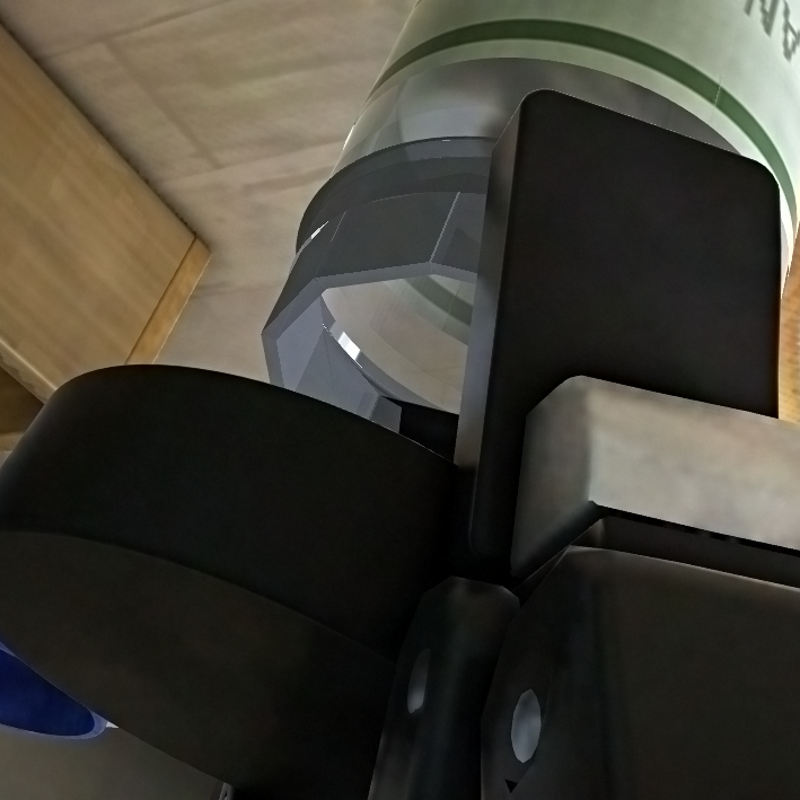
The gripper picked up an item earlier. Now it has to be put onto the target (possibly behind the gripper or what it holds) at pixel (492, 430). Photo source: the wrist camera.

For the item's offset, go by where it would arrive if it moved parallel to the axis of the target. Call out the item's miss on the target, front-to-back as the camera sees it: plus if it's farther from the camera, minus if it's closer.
-3.0 mm

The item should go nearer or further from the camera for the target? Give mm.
Further, 3.0 mm.

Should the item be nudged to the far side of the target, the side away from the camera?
Yes

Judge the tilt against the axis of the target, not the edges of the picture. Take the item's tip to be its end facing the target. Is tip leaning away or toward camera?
toward

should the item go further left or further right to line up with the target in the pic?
further right

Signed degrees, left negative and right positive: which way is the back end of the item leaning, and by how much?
-5°
